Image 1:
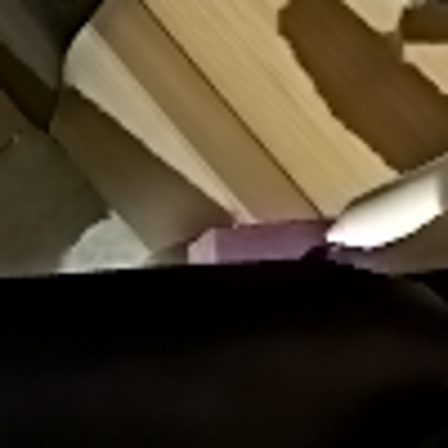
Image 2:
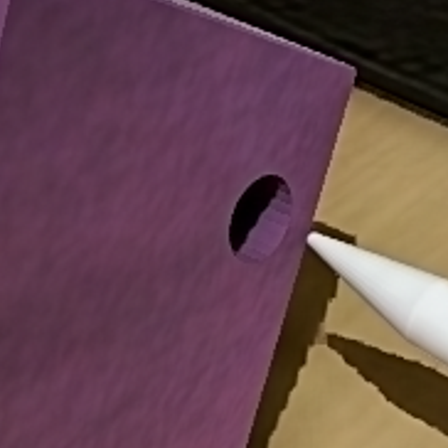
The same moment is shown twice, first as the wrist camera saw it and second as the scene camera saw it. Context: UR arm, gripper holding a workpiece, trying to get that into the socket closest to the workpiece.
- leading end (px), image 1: (329, 237)
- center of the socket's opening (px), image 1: (325, 273)
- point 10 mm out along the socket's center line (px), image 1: (338, 269)
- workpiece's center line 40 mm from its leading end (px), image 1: (428, 195)
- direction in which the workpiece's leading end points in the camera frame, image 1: [-0.47, 0.28, 0.84]
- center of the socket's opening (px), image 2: (261, 219)
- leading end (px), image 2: (309, 237)
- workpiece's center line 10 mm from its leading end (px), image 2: (379, 280)
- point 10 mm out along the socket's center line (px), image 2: (338, 251)
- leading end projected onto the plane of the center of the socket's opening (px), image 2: (292, 229)
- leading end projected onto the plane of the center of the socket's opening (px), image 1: (326, 238)
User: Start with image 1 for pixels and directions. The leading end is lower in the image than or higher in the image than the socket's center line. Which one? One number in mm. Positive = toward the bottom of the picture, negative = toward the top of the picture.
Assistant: -6.5
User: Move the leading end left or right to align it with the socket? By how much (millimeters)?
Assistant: 0.0 mm
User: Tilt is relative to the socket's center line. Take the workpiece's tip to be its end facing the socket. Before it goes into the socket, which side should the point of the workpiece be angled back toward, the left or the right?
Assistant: It should be angled back toward the right.
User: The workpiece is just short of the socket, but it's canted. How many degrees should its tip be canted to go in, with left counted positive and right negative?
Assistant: -9°
